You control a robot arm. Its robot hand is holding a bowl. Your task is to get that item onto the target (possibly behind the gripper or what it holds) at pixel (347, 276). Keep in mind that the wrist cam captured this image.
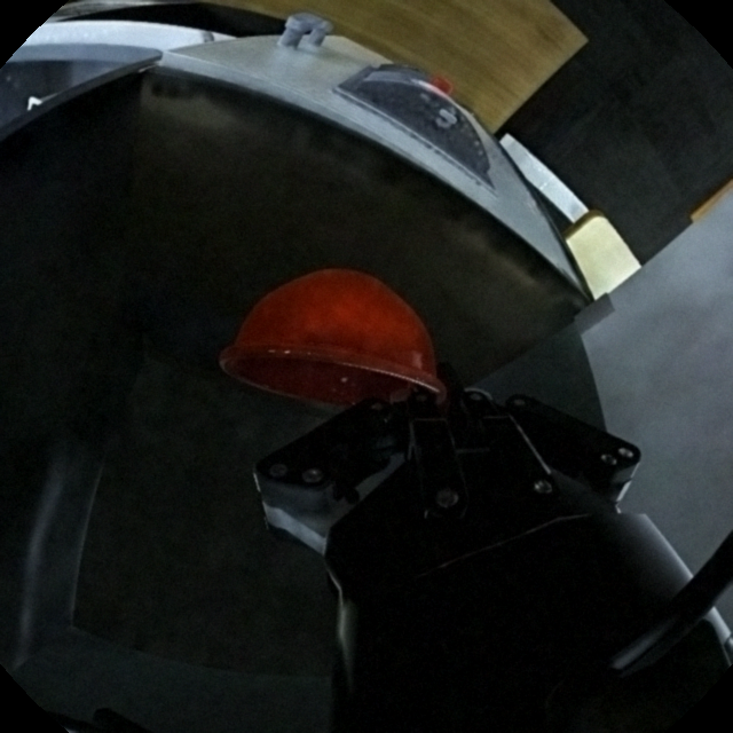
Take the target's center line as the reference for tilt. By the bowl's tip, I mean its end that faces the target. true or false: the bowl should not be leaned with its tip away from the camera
false
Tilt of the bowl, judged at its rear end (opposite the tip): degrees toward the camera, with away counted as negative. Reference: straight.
-18°
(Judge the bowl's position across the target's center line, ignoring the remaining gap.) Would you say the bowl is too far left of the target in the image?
No
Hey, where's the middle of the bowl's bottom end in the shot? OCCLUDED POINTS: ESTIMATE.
(346, 292)
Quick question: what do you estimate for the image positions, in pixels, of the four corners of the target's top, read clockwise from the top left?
(143, 68), (594, 308), (451, 397), (134, 276)
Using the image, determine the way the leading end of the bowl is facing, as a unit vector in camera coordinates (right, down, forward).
[0.13, -0.96, 0.26]
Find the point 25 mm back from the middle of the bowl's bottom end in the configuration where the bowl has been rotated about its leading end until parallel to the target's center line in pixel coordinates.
(339, 327)
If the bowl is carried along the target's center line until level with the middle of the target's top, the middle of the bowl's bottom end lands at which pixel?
(350, 274)
